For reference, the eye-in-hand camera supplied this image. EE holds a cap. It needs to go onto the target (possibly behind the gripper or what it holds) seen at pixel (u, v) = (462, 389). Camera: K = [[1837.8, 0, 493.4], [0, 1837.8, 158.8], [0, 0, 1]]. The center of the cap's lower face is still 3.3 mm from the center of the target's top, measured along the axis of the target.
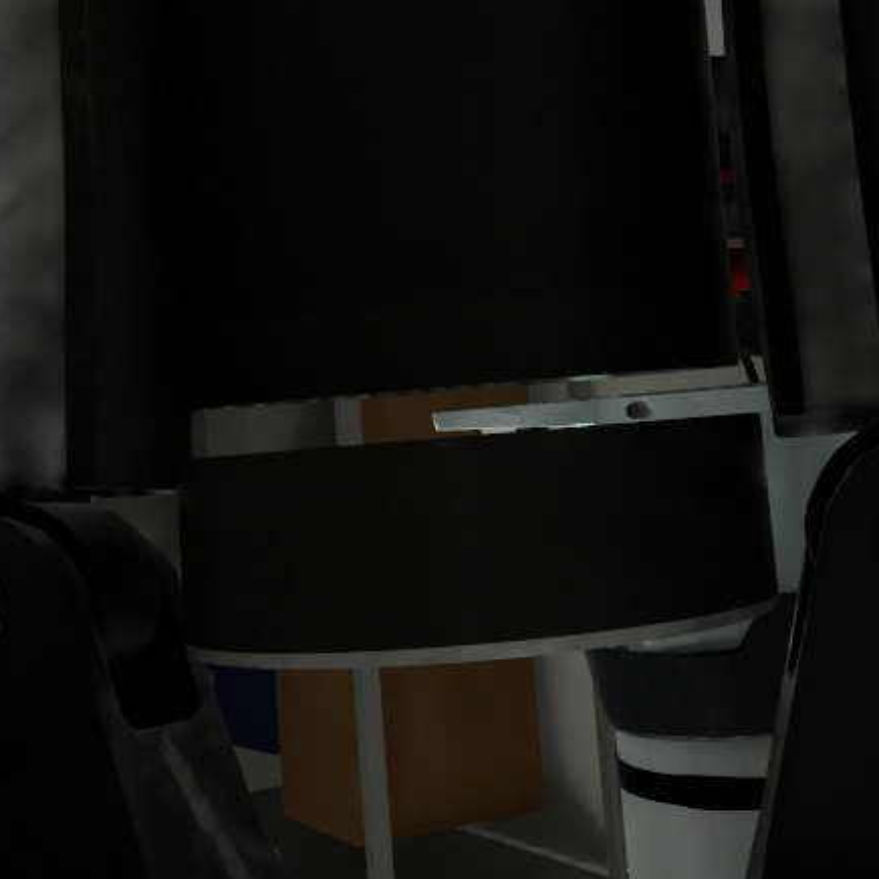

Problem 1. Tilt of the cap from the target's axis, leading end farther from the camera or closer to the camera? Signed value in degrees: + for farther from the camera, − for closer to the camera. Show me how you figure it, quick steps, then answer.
Leading end at [468, 436]
10 mm back along its center line: [480, 582]
If it were straight, that would be at [480, 582]
The difference has a component of 0.2 px closer to the camera
At about 1.37 px/mm, that's 0.2 / 1.37 = 0.1 mm
Its back end leans asin(0.1 / 10) = 1° that way, so its leading end points farther from the camera
Final answer: +1
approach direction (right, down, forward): [-0.08, -0.99, 0.13]
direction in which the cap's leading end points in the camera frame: [-0.08, -0.99, 0.15]
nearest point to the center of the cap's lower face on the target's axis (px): [466, 435]
